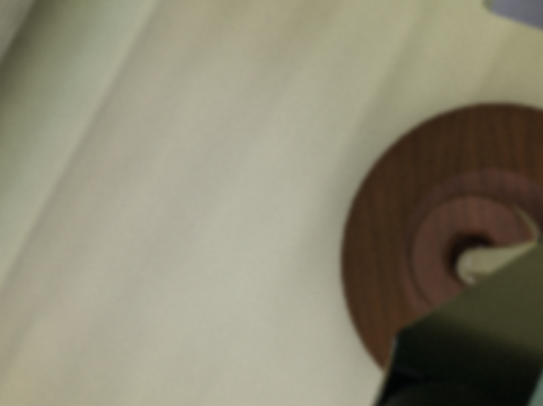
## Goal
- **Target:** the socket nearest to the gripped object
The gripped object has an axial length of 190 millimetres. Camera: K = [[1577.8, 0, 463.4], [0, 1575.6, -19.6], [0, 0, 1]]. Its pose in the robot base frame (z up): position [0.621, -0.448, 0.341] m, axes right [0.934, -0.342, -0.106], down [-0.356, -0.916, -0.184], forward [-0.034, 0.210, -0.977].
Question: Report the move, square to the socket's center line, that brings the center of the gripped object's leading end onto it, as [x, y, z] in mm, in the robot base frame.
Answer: [0.2, 2.0, 0.0]
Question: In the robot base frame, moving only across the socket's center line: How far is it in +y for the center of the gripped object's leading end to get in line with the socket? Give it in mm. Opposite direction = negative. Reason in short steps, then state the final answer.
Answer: Move right ≈ -0.5 mm, along [0.94, -0.34, 0.00]
Move down in the image ≈ -2.0 mm, along [-0.34, -0.94, 0.00]
y: -0.5 × -0.34 + -2.0 × -0.94 = 2.0 mm
Final answer: 2.0
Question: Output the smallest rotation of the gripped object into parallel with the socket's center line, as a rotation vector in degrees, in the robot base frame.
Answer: [-5, -12, 0]
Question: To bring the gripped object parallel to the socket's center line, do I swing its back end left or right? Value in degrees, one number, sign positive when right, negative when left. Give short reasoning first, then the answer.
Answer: Leading end at (472, 266)
30 mm back along its center line: (493, 266)
If it were straight, that would be at (456, 265)
The difference has a component of 36.7 px right
At about 5.53 px/mm, that's 36.7 / 5.53 = 6.6 mm
Its back end leans asin(6.6 / 30) = 13° that way, so its leading end points left
Final answer: -13
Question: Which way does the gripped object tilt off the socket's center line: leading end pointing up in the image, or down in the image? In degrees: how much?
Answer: 0°
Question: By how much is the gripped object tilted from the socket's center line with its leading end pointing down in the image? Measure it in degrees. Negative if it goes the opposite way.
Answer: 0
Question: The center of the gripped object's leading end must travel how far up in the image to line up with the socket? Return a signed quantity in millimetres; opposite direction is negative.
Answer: 2.0
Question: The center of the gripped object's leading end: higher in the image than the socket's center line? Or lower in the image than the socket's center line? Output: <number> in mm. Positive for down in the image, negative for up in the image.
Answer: 2.0
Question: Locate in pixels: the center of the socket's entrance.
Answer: (471, 256)
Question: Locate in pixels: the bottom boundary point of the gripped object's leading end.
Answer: (472, 284)
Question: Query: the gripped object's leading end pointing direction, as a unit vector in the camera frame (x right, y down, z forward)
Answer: [-0.12, 0.18, 0.98]
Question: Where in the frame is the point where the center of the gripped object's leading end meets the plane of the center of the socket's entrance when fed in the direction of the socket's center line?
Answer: (473, 266)
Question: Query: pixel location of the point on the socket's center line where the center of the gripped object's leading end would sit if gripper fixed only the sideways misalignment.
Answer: (470, 256)
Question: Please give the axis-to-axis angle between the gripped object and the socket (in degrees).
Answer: 13
